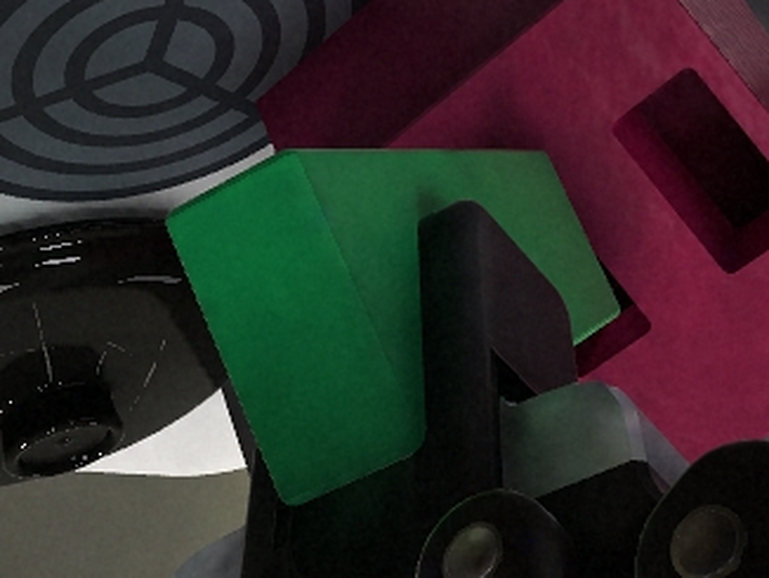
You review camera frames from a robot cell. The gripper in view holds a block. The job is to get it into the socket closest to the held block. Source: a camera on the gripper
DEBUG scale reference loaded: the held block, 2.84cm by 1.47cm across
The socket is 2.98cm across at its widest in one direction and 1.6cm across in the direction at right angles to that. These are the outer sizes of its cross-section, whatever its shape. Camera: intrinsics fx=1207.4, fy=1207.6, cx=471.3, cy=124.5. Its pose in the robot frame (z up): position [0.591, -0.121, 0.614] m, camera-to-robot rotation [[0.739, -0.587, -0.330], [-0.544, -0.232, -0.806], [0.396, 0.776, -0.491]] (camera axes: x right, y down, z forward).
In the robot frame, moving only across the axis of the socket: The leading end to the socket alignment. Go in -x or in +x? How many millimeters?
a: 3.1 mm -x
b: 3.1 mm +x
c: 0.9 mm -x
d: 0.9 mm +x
a

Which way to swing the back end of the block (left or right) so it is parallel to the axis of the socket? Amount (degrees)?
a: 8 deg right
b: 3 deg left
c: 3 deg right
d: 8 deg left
c

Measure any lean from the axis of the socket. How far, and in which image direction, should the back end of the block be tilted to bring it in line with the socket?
3° to the right

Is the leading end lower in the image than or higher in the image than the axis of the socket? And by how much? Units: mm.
6.7 mm higher

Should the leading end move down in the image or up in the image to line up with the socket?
down

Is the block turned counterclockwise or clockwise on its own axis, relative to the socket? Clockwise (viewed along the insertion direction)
clockwise

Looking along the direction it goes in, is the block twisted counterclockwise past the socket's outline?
No.

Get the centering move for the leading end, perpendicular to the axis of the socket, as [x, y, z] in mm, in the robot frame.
[-3.1, -3.2, 5.2]

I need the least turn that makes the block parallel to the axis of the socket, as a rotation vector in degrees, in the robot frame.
[12, -3, 5]

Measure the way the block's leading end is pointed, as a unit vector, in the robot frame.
[-0.10, -0.94, -0.33]

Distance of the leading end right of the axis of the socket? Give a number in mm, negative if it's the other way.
-1.6

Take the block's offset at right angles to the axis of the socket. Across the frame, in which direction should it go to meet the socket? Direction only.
right

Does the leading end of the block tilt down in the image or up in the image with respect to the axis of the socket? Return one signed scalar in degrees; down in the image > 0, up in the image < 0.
+13

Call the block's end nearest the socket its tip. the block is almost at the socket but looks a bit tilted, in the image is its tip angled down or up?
its tip is angled down.
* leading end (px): (543, 248)
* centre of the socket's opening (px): (557, 282)
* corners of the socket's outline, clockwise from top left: (463, 238), (537, 181), (655, 327), (577, 380)
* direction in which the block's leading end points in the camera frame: [0.31, 0.02, 0.95]
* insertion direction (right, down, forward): [0.26, -0.20, 0.94]
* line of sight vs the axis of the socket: 22 deg
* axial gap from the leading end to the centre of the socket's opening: 3.7 mm
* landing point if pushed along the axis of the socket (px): (548, 241)
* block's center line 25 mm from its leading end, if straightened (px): (506, 303)
